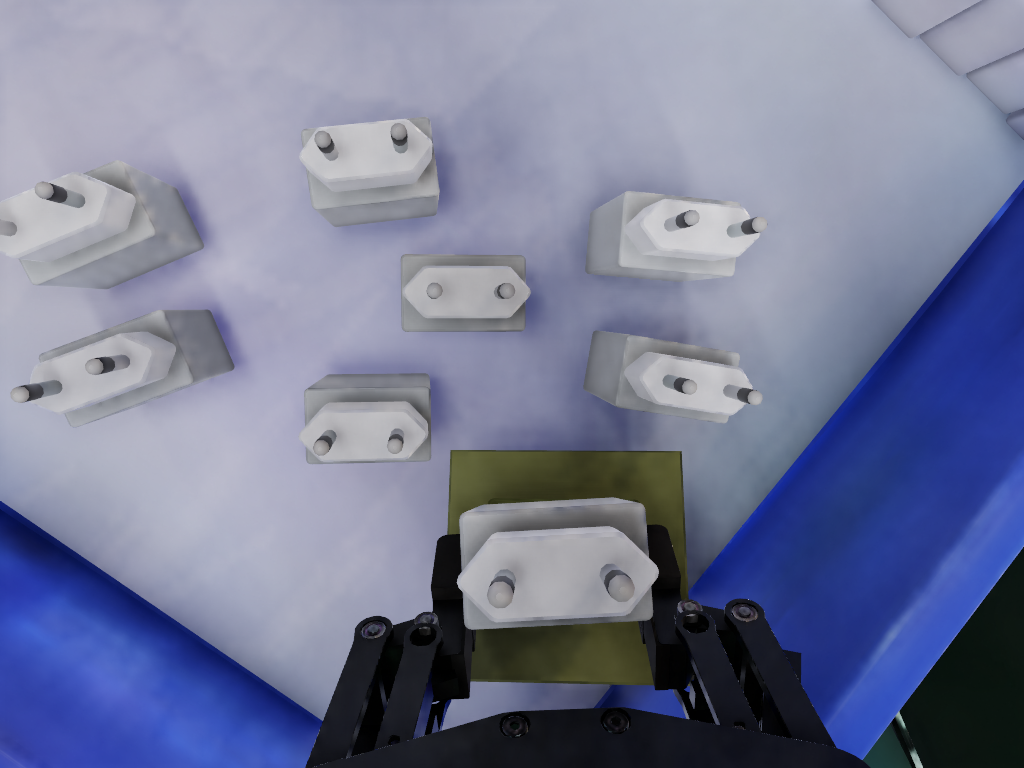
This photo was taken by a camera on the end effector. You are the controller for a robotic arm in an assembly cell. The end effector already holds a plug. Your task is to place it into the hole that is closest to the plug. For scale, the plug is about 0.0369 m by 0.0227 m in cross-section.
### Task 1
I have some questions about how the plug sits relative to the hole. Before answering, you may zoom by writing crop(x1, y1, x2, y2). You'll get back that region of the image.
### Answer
crop(440, 350, 770, 680)
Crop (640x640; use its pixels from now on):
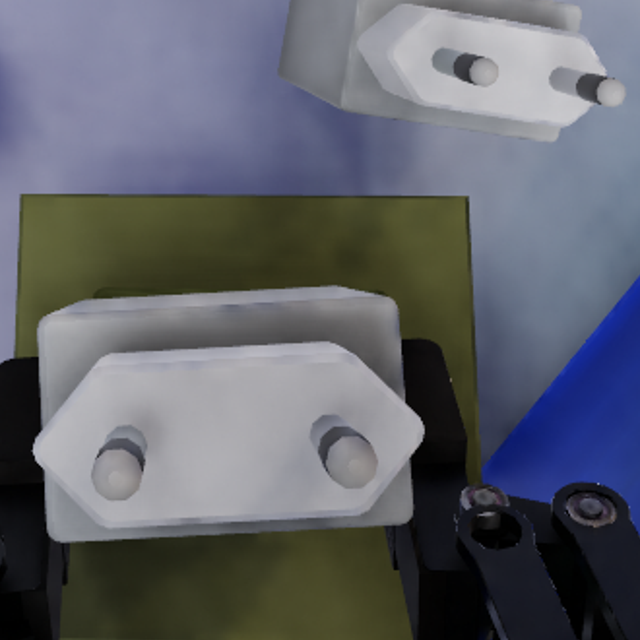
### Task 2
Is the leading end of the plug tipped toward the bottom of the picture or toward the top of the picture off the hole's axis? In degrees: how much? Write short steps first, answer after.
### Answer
Leading end at (214, 378)
50 mm back along its center line: (223, 420)
If it were straight, that would be at (213, 343)
The difference has a component of 76.3 px toward the bottom of the picture
At about 10.16 px/mm, that's 76.3 / 10.16 = 7.5 mm
Its rear end leans asin(7.5 / 50) = 9° that way, so its leading end points toward the top of the picture
Answer: 9° up
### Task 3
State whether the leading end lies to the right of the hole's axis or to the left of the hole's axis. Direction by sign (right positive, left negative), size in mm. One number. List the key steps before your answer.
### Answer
Leading end at (214, 378), hole at (240, 388)
Gap along the axis ≈ 6.5 mm
Pushed straight in, it lands at (214, 381)
Its miss has a component of 25.5 px left
Scale that way ≈ 7.27 px/mm
Offset = 25.5 / 7.27 = 3.5 mm
Answer: -3.5
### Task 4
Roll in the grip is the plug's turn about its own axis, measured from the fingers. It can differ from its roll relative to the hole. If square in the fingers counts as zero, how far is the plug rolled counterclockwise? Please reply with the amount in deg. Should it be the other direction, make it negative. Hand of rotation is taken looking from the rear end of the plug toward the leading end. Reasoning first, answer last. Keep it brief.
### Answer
Across its leading end, its midline runs from (77, 386) to (352, 370)
Square in the fingers, that would run from (77, 385) to (352, 371)
So it's rolled about 0°
Answer: 0
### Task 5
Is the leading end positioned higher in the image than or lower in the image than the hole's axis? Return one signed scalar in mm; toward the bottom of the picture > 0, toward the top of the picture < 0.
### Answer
-0.9
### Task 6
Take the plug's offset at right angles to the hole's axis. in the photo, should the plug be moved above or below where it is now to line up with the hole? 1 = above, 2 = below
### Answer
2
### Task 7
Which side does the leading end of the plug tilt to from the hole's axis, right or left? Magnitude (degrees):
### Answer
1° left
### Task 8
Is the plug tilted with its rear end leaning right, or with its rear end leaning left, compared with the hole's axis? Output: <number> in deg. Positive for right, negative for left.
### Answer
1
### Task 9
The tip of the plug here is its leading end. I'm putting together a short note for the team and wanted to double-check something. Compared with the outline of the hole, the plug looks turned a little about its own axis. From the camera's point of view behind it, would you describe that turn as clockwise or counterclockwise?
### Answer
Counterclockwise
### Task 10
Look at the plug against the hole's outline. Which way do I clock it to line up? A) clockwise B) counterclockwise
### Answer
A
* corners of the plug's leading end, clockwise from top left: (73, 300), (346, 285), (359, 458), (81, 472)
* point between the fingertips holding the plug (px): (220, 429)
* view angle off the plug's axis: 5°
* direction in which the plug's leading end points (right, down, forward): [0.03, 0.13, 0.99]
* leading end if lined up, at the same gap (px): (241, 385)
